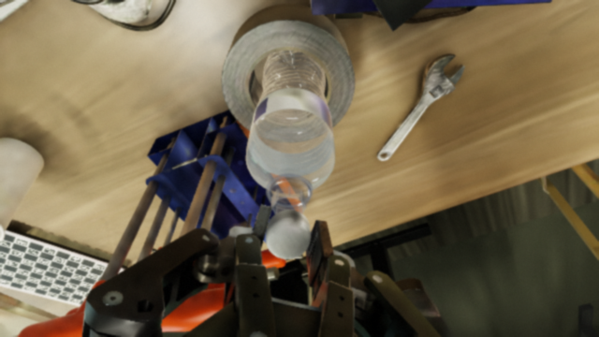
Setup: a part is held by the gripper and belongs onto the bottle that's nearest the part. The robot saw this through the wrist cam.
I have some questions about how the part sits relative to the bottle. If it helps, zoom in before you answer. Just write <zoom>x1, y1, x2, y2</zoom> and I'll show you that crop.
<zoom>220, 170, 320, 270</zoom>
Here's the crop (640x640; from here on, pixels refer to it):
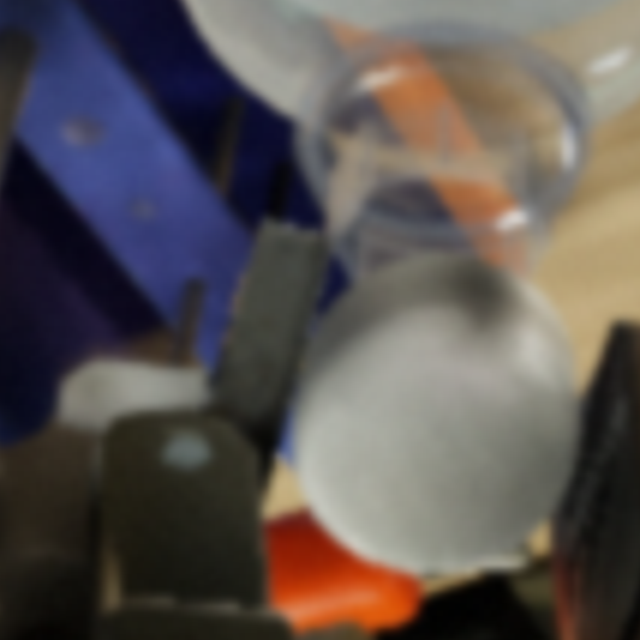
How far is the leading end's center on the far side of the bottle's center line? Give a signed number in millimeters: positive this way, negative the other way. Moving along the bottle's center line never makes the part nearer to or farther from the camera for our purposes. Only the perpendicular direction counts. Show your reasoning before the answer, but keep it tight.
Leading end at (439, 385), bottle at (440, 241)
Gap along the axis ≈ 10.4 mm
Pushed straight on, it lands at (440, 299)
Its miss has a component of 57.9 px away from the camera
Scale that way ≈ 6.82 px/mm
Offset = 57.9 / 6.82 = 8.5 mm
Answer: 8.5
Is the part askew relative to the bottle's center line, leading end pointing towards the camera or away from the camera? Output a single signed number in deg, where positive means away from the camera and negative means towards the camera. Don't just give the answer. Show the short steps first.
If it were straight, the part would be seen about 52° from end-on
It's seen about 27° from end-on
Its rear end leans 52 - 27 = 25° towards the camera, so its leading end points away from the camera
Answer: 25
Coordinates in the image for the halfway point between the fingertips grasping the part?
(440, 357)
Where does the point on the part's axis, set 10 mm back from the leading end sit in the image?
(438, 436)
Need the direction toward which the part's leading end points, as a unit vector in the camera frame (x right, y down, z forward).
[-0.03, -0.27, 0.96]
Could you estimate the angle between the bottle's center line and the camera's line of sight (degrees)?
48°
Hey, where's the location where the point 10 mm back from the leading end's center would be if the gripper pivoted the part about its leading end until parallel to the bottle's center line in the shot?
(437, 474)
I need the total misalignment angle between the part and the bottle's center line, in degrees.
26°
